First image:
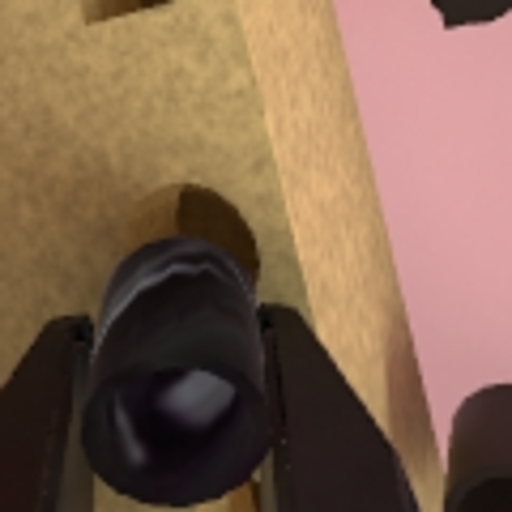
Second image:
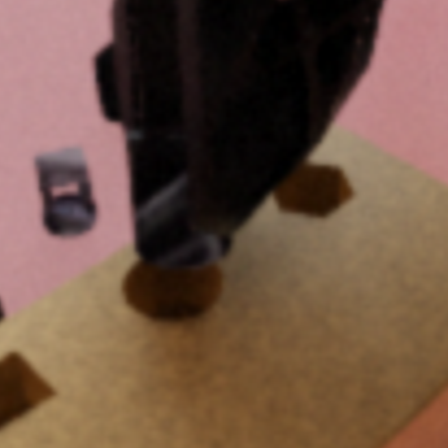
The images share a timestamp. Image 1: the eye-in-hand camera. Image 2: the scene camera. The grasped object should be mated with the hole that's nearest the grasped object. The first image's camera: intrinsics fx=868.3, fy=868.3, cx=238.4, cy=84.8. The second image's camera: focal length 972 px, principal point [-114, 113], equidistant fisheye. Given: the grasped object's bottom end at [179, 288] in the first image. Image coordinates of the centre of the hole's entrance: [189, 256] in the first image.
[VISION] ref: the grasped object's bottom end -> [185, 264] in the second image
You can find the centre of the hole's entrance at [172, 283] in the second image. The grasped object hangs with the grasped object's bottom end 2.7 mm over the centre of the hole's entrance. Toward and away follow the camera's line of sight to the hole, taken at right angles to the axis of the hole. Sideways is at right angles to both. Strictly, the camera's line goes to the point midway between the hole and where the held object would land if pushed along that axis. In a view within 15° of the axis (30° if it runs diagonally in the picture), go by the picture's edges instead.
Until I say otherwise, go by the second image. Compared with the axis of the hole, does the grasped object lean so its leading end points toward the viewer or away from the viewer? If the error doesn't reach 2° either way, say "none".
Toward

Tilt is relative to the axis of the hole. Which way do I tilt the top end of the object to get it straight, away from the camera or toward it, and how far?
Toward the camera, 28 degrees

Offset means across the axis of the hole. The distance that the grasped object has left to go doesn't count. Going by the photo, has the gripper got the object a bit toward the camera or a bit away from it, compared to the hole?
A bit away from the camera, 1.1 mm.

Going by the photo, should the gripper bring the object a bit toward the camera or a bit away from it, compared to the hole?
A bit toward the camera, 1.1 mm.

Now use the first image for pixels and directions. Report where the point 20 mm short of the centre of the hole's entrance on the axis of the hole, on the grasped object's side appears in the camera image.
[77, 335]

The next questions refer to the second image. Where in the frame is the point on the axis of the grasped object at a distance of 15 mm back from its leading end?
[178, 164]

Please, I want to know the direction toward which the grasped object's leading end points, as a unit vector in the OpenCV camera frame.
[0.12, 0.99, 0.08]

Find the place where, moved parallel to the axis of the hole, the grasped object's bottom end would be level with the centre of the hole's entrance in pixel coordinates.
[186, 277]

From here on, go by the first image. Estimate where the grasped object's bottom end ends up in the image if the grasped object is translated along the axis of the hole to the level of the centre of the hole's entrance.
[191, 279]

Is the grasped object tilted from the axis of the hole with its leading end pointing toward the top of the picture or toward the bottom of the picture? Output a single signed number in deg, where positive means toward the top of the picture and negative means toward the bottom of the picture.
25
